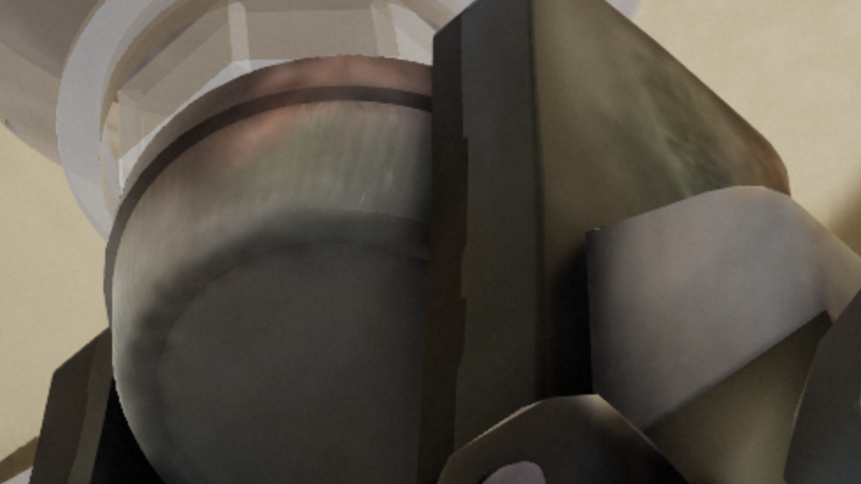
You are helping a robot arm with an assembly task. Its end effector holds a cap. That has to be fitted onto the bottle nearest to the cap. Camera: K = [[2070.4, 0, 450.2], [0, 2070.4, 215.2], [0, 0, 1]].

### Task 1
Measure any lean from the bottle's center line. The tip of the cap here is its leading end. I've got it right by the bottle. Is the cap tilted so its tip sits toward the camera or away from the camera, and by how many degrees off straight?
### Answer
Tip away from the camera, 4°
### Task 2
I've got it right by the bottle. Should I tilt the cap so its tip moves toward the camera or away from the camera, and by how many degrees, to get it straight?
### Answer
Tip toward the camera, 4°
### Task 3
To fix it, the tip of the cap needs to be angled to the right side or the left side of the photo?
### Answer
It needs to be angled to the left side.
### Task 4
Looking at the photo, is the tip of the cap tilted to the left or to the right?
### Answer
To the right.
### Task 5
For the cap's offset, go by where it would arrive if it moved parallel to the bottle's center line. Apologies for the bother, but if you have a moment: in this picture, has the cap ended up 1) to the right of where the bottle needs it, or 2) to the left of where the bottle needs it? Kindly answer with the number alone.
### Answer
1
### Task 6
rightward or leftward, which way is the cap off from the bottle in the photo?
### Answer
rightward
